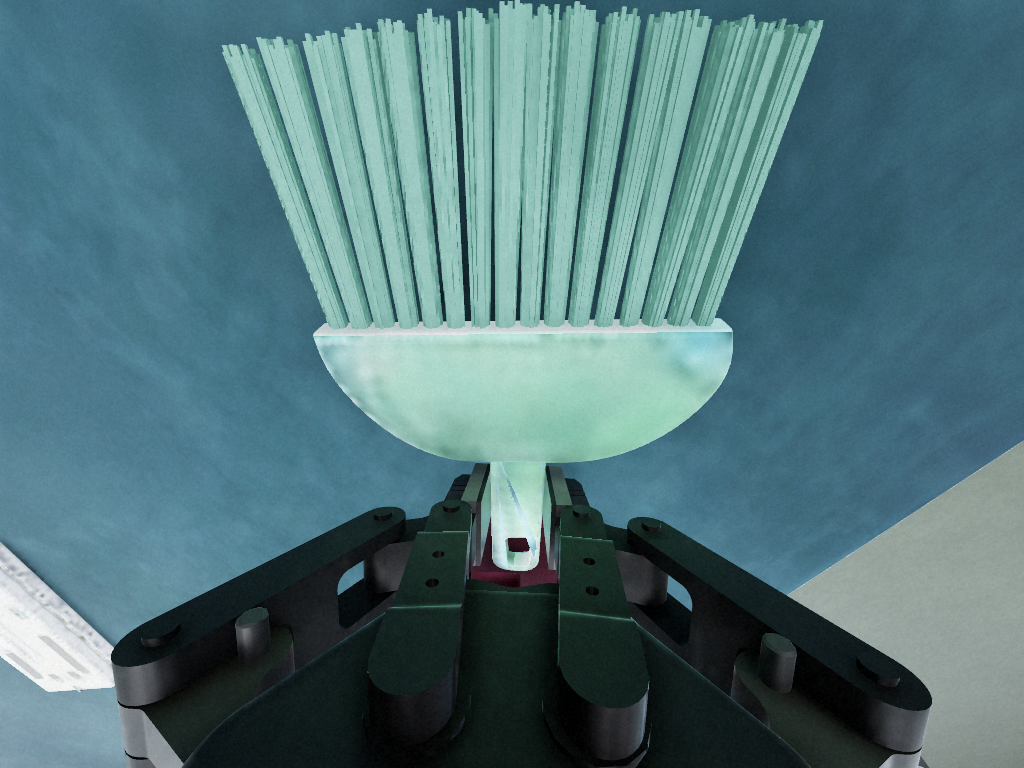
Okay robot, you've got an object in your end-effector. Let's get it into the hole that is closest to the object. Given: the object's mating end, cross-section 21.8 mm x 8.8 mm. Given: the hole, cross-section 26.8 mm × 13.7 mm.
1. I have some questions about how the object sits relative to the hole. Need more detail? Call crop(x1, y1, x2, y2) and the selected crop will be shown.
crop(390, 410, 670, 690)
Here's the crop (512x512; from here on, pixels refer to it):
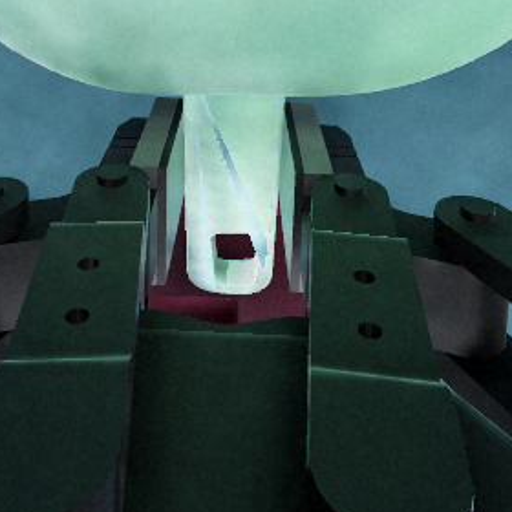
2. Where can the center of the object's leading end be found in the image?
(230, 280)
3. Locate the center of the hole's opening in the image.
(185, 320)
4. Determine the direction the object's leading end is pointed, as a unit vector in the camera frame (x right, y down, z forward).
[-0.01, 0.83, 0.55]
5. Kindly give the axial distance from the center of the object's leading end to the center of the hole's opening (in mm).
1.0 mm
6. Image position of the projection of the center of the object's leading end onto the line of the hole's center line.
(185, 318)
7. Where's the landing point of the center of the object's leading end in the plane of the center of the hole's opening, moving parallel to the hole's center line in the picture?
(230, 283)
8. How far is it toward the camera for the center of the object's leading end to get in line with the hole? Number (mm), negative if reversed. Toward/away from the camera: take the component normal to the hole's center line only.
11.1
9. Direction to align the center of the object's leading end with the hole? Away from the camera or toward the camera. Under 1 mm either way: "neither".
Toward
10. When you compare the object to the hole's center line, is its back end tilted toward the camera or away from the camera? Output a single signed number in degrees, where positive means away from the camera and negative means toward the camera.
-8
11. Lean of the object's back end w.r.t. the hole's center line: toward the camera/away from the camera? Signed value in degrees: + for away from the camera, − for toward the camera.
-8
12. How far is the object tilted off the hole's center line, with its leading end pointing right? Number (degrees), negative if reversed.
1
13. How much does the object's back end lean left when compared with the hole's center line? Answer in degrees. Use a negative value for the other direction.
1
